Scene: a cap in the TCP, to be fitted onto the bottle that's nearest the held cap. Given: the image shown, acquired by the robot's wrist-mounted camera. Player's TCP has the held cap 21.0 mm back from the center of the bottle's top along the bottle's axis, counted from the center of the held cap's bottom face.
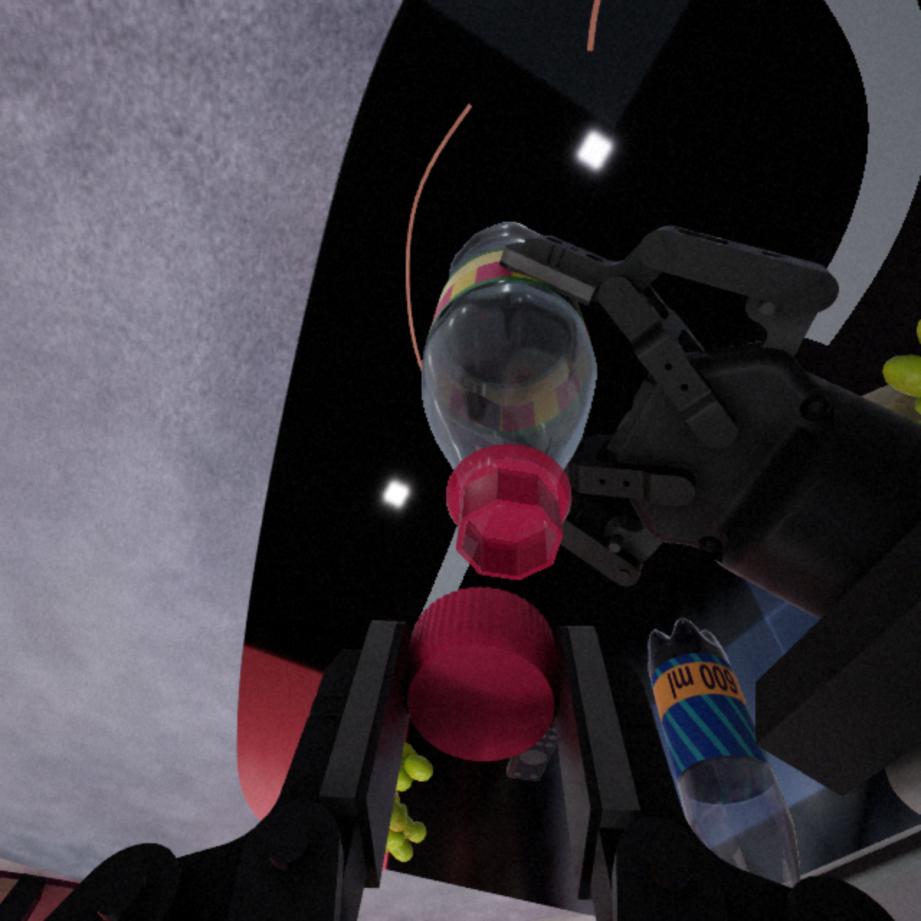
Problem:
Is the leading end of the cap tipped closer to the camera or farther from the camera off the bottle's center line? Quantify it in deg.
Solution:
farther, 13 deg

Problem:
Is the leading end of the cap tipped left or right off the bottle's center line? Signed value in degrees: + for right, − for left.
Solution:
0

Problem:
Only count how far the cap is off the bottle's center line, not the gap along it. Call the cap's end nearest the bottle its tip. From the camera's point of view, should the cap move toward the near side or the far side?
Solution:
Toward the near side.
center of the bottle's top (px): (508,542)
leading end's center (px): (482,648)
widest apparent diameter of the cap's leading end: 144 px
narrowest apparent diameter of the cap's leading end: 118 px
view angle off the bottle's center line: 41 deg
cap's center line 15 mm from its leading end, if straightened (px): (480,714)
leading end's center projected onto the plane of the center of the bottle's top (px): (484,577)
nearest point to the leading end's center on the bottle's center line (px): (510,612)
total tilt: 13 deg
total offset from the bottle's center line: 12.6 mm
